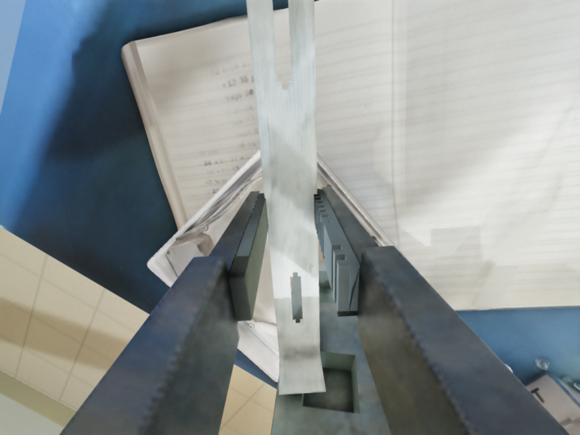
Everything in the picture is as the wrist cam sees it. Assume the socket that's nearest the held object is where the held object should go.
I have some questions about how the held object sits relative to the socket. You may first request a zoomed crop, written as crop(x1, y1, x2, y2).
crop(170, 165, 440, 435)
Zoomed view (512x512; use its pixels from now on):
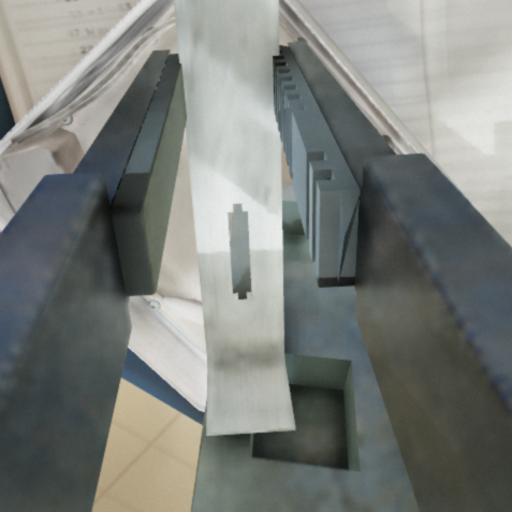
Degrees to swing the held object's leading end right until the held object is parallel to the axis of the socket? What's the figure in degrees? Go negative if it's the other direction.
-3
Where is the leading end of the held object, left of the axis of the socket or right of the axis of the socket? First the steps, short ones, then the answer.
Leading end at (248, 393), socket at (303, 405)
Gap along the axis ≈ 7.5 mm
Pushed straight in, it lands at (248, 406)
Its miss has a component of 54.8 px left
Scale that way ≈ 4.22 px/mm
Offset = 54.8 / 4.22 = 13.0 mm
=> left
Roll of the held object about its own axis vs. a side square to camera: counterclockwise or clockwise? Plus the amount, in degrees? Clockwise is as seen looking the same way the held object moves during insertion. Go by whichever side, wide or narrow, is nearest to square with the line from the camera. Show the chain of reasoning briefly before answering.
Across its leading end, its midline runs from (207, 396) to (289, 391)
Square to the camera, that would run from (207, 395) to (289, 391)
So it's rolled about 1° counterclockwise
=> 1° counterclockwise
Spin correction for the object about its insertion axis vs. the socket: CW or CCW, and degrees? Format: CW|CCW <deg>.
CW 9
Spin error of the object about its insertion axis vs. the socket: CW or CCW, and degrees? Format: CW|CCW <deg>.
CCW 9
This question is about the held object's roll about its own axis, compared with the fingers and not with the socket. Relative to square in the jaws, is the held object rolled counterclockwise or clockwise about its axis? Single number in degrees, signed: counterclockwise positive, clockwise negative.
1
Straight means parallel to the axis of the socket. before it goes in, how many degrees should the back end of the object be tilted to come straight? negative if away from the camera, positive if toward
+18°
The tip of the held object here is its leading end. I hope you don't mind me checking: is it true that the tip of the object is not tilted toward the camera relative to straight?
No
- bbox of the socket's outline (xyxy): [249, 350, 360, 471]
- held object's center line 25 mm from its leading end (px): (243, 309)
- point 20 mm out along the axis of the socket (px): (308, 369)
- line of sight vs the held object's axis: 38°
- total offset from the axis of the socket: 13.1 mm
